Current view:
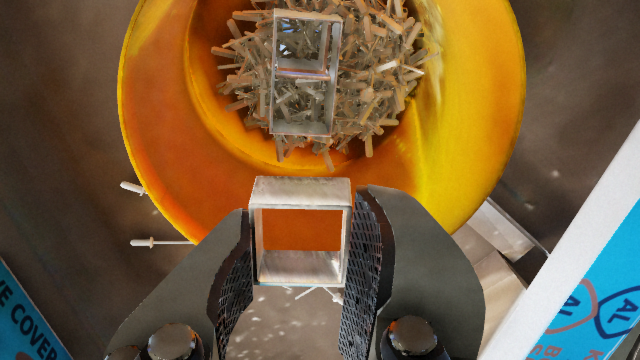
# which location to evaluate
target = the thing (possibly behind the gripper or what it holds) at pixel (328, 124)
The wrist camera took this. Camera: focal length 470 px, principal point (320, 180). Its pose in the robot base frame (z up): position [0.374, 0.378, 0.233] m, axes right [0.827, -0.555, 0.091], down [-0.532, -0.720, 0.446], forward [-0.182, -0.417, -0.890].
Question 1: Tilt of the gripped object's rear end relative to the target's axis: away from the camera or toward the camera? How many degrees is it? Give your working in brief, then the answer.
Leading end at (302, 217)
10 mm back along its center line: (300, 238)
If it were straight, that would be at (304, 237)
The difference has a component of 1.1 px away from the camera
At about 3.2 px/mm, that's 1.1 / 3.2 = 0.3 mm
Its rear end leans asin(0.3 / 10) = 2° that way, so its leading end points toward the camera
=> 2 degrees away
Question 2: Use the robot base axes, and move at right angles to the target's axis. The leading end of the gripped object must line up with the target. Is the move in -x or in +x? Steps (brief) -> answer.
Move right ≈ 12.6 mm, along [0.91, -0.41, 0.00]
Move away from the camera ≈ -19.4 mm, along [-0.41, -0.91, 0.00]
x: 12.6 × 0.91 + -19.4 × -0.41 = 19.4 mm
=> +x
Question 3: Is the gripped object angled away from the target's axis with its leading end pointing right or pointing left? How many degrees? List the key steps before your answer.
Leading end at (302, 217)
10 mm back along its center line: (300, 238)
If it were straight, that would be at (304, 237)
The difference has a component of 4.2 px left
At about 3.82 px/mm, that's 4.2 / 3.82 = 1.1 mm
Its rear end leans asin(1.1 / 10) = 6° that way, so its leading end points right
=> 6 degrees right
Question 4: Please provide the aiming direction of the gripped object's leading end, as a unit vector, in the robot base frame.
[0.12, -0.01, -0.99]
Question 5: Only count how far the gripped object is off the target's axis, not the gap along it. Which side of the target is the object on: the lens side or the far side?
the far side
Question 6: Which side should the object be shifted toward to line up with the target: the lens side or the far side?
the lens side
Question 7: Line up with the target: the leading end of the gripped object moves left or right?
right
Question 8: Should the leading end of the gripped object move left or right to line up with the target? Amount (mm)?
12.6 mm right
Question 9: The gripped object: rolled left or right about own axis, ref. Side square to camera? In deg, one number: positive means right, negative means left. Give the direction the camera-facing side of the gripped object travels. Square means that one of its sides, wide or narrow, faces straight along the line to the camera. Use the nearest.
-3
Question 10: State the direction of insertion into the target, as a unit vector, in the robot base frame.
[0.00, 0.00, -1.00]
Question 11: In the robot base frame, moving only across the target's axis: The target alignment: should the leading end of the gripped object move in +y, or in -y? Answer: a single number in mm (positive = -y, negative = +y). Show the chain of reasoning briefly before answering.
Move right ≈ 12.6 mm, along [0.91, -0.41, 0.00]
Move away from the camera ≈ -19.4 mm, along [-0.41, -0.91, 0.00]
y: 12.6 × -0.41 + -19.4 × -0.91 = 12.5 mm
=> -12.5
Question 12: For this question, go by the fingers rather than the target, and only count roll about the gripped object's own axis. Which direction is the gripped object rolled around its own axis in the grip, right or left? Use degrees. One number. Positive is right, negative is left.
-1
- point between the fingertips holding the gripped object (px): (302, 219)
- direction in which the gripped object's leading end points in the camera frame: [0.01, -0.49, 0.87]
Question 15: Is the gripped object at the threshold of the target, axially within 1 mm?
no
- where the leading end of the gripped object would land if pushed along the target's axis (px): (299, 189)
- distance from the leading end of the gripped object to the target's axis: 23.2 mm
